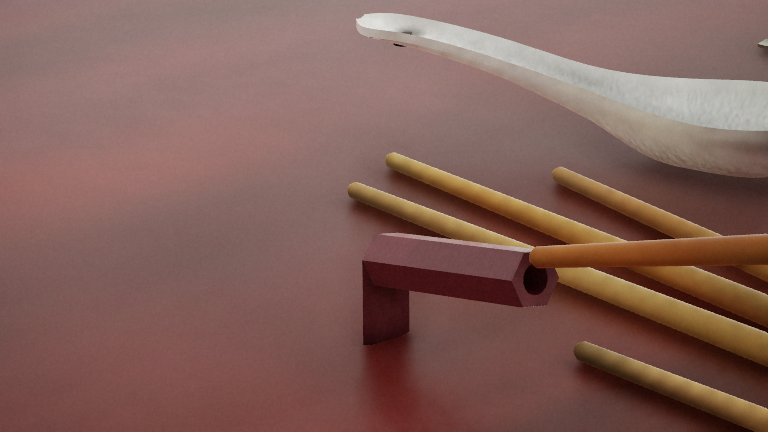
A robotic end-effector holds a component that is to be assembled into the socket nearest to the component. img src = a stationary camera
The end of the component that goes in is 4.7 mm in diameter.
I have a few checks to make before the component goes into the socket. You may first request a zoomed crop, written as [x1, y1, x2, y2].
[480, 200, 640, 360]
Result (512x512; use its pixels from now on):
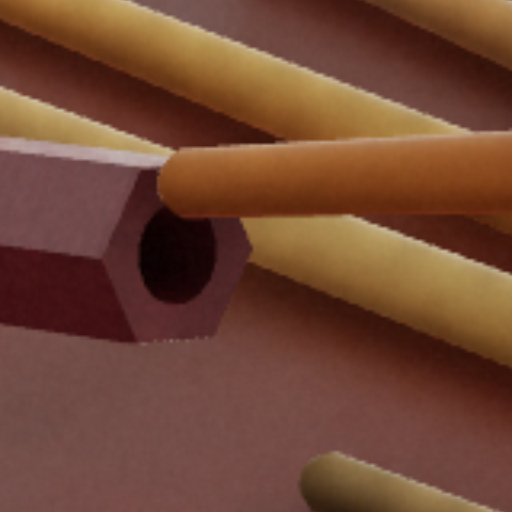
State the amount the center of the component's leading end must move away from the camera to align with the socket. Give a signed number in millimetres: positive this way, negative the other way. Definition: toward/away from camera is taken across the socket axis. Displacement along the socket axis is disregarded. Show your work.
Leading end at (176, 183), socket at (177, 253)
Gap along the axis ≈ 2.1 mm
Pushed straight in, it lands at (153, 180)
Its miss has a component of 32.9 px closer to the camera
Scale that way ≈ 12.18 px/mm
Offset = 32.9 / 12.18 = 2.7 mm
So: 2.7
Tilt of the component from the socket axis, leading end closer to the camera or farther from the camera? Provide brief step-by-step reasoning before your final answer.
If it were straight, the component would be seen about 42° from end-on
It's seen about 36° from end-on
Its rear end leans 42 - 36 = 6° closer to the camera, so its leading end points farther from the camera
So: farther
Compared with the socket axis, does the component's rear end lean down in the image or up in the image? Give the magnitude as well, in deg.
up, 5 degrees
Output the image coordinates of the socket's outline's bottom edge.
(170, 305)
